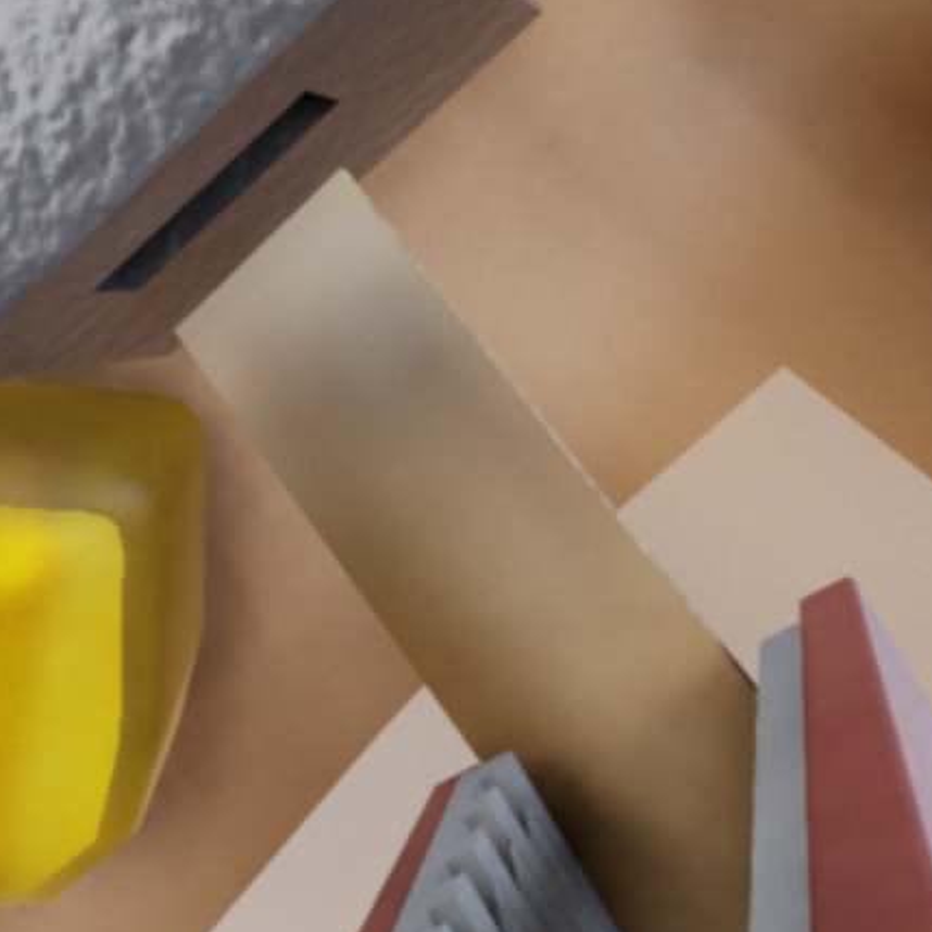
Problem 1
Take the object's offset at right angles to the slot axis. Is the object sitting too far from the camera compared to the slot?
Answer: No

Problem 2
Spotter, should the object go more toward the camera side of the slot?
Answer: No
